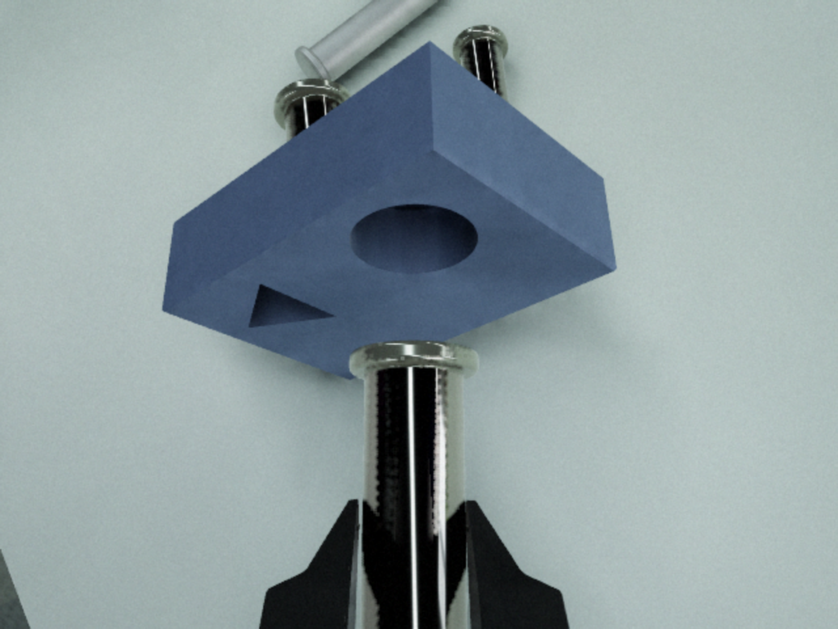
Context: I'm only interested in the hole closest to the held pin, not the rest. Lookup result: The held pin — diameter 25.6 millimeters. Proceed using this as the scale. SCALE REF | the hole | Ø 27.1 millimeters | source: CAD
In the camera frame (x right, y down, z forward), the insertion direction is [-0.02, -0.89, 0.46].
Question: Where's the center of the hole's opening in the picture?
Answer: (413, 241)
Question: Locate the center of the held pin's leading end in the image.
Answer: (414, 353)
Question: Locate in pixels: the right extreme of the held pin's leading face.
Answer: (478, 353)
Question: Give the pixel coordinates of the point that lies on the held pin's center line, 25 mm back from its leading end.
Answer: (414, 481)
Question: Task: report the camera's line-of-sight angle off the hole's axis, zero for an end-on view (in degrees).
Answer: 58
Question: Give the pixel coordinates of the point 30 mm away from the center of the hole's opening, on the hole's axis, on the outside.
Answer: (416, 372)
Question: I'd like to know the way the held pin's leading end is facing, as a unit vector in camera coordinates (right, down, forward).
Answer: [0.00, -0.97, 0.26]
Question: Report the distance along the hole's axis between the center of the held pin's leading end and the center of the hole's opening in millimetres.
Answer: 25 mm
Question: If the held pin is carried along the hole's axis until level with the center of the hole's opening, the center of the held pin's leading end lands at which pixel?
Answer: (412, 245)
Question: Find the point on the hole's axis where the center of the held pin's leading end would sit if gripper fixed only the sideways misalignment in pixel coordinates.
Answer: (415, 349)
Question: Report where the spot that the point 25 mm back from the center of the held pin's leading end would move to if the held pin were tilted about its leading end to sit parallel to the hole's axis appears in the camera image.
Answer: (416, 476)
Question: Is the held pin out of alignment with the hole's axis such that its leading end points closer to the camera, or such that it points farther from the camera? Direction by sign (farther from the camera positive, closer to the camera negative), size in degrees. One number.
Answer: -12
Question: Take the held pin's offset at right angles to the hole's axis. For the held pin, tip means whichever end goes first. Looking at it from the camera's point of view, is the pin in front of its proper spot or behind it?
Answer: behind
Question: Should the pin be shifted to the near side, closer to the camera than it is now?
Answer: Yes
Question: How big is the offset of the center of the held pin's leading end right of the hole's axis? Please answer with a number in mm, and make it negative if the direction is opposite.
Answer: 0
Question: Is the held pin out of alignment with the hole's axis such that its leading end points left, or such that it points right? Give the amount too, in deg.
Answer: 1° right
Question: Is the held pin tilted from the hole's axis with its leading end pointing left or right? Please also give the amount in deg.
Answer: 1° right
